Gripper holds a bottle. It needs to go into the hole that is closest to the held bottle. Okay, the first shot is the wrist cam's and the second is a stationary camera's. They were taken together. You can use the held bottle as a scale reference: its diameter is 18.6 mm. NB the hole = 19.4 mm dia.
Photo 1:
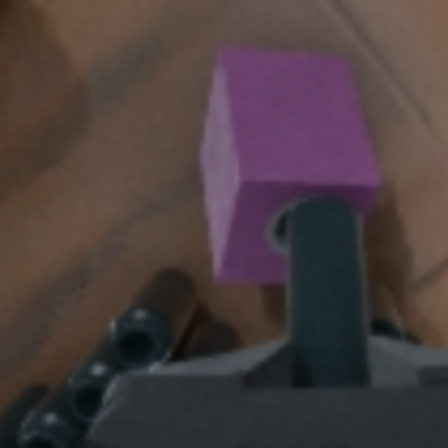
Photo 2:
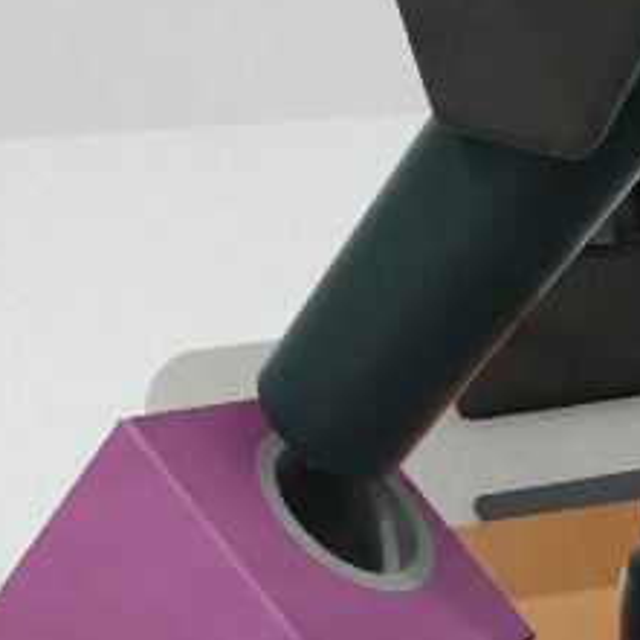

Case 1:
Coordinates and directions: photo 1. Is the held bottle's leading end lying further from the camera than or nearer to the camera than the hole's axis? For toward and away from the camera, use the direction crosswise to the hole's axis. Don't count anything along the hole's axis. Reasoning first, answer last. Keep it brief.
Photo 1: leading end at (323, 220), hole at (310, 228)
Photo 2: leading end at (330, 420), hole at (349, 506)
Let g be the gap along the axis, d the offset away from photo 1's camera, and s the offset to the right in photo 1
s ≈ 3.7 mm
In photo 1 it looks -1.2 mm out along the axis: 0.76 g + 0.65 d - 0.01 s = -1.2
In photo 2 it looks -8.0 mm across the axis (right is positive): 1.0 d - 0.06 s = -8.0
Solving: g = 5.1 mm, d = -7.8 mm
Answer: nearer
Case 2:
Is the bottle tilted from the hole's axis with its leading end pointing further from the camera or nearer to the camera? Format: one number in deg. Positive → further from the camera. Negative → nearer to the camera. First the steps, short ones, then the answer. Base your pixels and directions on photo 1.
If it were straight, the bottle would be seen about 49° from end-on
It's seen about 47° from end-on
Its rear end leans 49 - 47 = 2° nearer to the camera, so its leading end points further from the camera
Answer: 2
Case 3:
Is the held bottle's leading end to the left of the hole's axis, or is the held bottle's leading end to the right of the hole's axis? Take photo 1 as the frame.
right
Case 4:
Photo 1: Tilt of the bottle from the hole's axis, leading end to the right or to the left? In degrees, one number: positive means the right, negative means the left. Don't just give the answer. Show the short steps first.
Leading end at (323, 220)
30 mm back along its center line: (327, 316)
If it were straight, that would be at (345, 316)
The difference has a component of 17.3 px to the left
At about 4.29 px/mm, that's 17.3 / 4.29 = 4.0 mm
Its rear end leans asin(4.0 / 30) = 8° that way, so its leading end points to the right
Answer: 8
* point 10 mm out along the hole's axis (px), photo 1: (317, 257)
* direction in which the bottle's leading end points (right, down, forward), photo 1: [-0.02, -0.79, 0.61]
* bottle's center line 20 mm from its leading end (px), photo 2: (421, 296)
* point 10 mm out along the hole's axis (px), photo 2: (400, 449)
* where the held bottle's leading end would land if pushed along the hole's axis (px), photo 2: (306, 449)
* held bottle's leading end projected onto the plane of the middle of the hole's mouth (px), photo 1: (320, 205)
